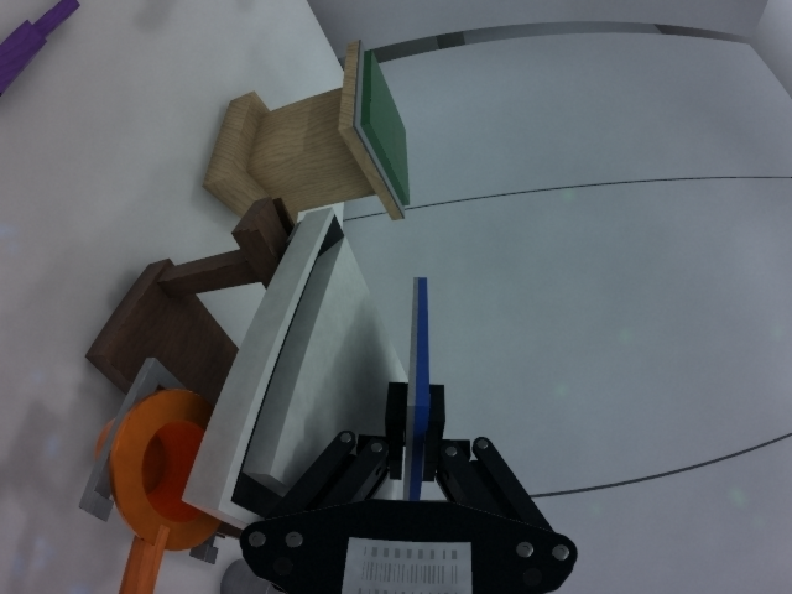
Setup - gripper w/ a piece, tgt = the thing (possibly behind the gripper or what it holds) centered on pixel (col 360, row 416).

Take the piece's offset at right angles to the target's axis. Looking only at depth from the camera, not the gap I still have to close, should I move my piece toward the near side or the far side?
Toward the near side.
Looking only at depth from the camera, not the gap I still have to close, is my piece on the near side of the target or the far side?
It's on the far side.
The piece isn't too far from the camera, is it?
Yes, it is.
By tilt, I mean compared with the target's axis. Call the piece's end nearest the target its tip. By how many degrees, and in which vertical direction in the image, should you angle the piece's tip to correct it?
5.2° down
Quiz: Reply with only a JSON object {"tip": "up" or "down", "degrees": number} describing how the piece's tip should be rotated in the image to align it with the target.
{"tip": "down", "degrees": 5.2}
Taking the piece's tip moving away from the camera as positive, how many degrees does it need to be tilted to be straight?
14.2°
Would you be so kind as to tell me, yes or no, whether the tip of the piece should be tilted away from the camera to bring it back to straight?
Yes
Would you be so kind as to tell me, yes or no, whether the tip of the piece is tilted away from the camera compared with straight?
No
